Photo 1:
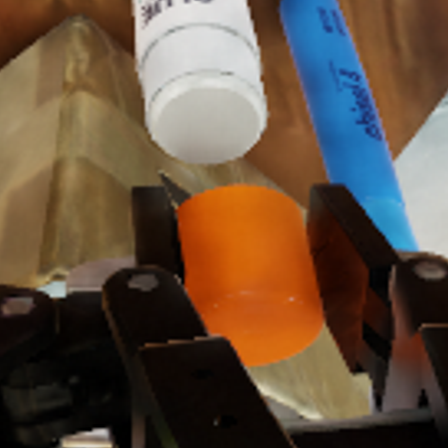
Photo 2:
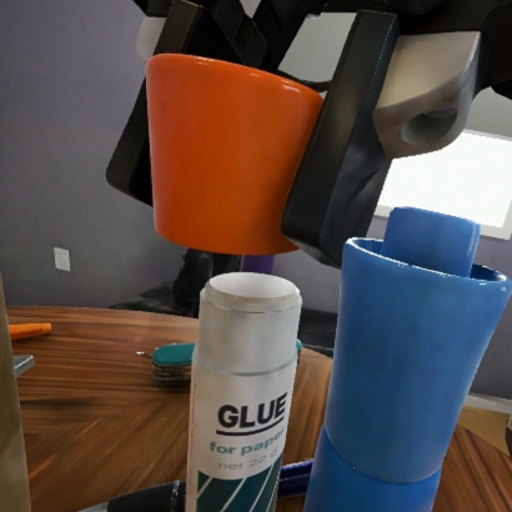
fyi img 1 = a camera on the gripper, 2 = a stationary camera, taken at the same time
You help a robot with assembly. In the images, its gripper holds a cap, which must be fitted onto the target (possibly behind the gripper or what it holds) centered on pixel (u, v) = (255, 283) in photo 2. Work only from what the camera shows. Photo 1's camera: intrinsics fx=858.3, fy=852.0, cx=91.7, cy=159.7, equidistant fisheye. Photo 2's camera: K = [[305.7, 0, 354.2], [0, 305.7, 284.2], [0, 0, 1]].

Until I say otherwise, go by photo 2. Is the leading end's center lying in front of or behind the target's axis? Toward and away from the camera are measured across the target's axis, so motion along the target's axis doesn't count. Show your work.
Photo 2: leading end at (238, 232), target at (255, 283)
Photo 1: leading end at (234, 227), target at (209, 127)
Let g be the gap along the axis, d the offset away from photo 2's camera, and s the offset to the right in photo 2
s ≈ -4.4 mm
In photo 2 it looks 9.5 mm out along the axis: 0.95 g + 0.3 d + 0.01 s = 9.5
In photo 1 it looks 20.5 mm out along the axis: 0.65 g - 0.68 d - 0.34 s = 20.5
Solving: g = 14.5 mm, d = -14.1 mm
Final answer: In front

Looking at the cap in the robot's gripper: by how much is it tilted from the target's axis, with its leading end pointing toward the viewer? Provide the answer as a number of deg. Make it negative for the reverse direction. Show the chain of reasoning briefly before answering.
If it were straight, the cap would be seen about 81° from end-on
It's seen about 75° from end-on
Its rear end leans 81 - 75 = 6° toward the viewer, so its leading end points away from the viewer
Final answer: -6

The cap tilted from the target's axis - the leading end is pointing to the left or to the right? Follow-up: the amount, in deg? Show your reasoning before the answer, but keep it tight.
Leading end at (238, 232)
20 mm back along its center line: (241, 117)
If it were straight, that would be at (246, 119)
The difference has a component of 5.5 px to the left
At about 6.31 px/mm, that's 5.5 / 6.31 = 0.9 mm
Its rear end leans asin(0.9 / 20) = 3° that way, so its leading end points to the right
Final answer: 3° right

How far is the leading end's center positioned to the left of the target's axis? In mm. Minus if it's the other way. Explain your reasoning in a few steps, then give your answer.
Leading end at (238, 232), target at (255, 283)
Gap along the axis ≈ 14.5 mm
Pushed straight on, it lands at (233, 302)
Its miss has a component of 20.3 px to the left
Scale that way ≈ 4.61 px/mm
Offset = 20.3 / 4.61 = 4.4 mm
Final answer: 4.4
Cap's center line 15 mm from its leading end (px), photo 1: (242, 290)
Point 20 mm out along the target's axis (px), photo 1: (218, 196)
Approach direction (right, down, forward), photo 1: [0.02, -0.67, 0.74]
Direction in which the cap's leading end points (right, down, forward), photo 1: [-0.01, -0.75, 0.66]
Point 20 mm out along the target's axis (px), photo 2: (263, 202)
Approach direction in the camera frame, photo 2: [-0.17, 0.95, 0.26]
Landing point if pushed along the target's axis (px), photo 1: (227, 177)
